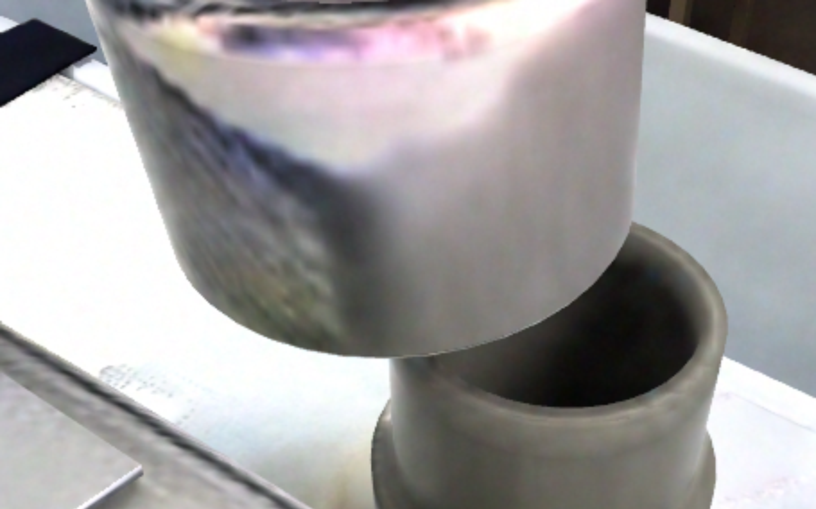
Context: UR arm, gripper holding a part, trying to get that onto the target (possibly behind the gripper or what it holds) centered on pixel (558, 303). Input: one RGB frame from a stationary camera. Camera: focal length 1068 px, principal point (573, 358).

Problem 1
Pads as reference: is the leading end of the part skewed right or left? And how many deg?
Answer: 0 degrees
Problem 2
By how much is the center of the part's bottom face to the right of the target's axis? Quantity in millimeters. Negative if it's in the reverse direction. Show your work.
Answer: Leading end at (406, 197), target at (558, 303)
Gap along the axis ≈ 21.3 mm
Pushed straight on, it lands at (410, 312)
Its miss has a component of 147.4 px left
Scale that way ≈ 6.47 px/mm
Offset = 147.4 / 6.47 = 22.8 mm
So: -22.8
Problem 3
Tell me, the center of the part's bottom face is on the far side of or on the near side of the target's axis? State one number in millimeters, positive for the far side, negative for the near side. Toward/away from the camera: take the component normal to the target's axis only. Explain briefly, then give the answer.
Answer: Leading end at (406, 197), target at (558, 303)
Gap along the axis ≈ 21.3 mm
Pushed straight on, it lands at (410, 312)
Its miss has a component of 14.3 px to the near side
Scale that way ≈ 4.18 px/mm
Offset = 14.3 / 4.18 = 3.4 mm
So: -3.4
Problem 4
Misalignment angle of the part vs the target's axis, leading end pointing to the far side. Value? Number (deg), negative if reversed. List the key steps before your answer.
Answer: If it were straight, the part would be seen about 55° from end-on
It's seen about 53° from end-on
Its top leans 55 - 53 = 2° to the near side, so its leading end points to the far side
So: 2
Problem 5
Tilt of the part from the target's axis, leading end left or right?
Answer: right
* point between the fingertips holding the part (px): (412, 218)
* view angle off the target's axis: 50 degrees
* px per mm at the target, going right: 6.3
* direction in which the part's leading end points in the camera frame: [-0.01, 0.69, 0.72]
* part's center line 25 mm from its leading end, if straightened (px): (401, 29)
